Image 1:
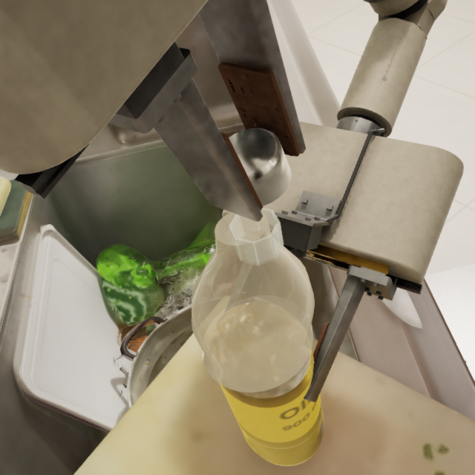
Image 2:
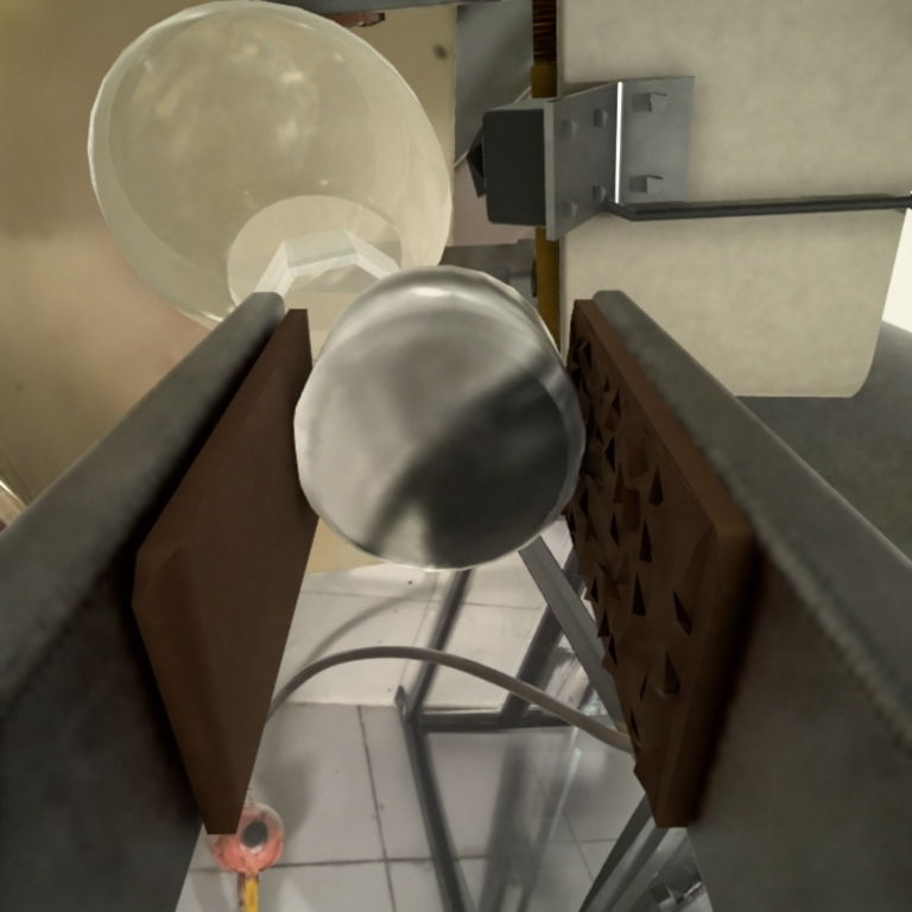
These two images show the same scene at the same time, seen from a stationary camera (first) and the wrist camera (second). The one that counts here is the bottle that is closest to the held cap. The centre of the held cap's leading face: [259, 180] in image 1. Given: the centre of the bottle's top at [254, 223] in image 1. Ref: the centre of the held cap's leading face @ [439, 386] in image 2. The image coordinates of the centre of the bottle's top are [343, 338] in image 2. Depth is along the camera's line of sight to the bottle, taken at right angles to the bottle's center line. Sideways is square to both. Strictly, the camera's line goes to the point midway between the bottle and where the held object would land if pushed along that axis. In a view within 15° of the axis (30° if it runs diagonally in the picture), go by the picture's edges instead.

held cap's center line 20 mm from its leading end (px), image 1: [245, 151]
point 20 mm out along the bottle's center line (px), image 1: [247, 192]
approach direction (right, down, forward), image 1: [0.17, 0.67, 0.72]
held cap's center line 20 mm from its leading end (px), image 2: [439, 463]
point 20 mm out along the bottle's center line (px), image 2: [363, 394]
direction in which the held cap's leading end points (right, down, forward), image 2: [-0.02, -0.47, 0.88]
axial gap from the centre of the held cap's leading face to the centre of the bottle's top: 20.0 mm
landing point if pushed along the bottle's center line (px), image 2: [407, 332]
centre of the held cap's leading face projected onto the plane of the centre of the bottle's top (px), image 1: [265, 211]
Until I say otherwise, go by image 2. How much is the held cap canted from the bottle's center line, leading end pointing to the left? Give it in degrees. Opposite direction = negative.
-12.2
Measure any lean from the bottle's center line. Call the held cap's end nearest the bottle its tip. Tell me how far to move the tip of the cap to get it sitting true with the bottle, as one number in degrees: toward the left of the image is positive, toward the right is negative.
12.2°
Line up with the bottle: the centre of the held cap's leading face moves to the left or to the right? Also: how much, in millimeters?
left, 8.8 mm
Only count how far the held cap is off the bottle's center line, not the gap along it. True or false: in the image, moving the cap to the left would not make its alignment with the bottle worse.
True
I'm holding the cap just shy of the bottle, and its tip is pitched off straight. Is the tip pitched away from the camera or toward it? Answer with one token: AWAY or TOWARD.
AWAY
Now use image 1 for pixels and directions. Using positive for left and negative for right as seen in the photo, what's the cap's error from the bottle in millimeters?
-6.2 mm
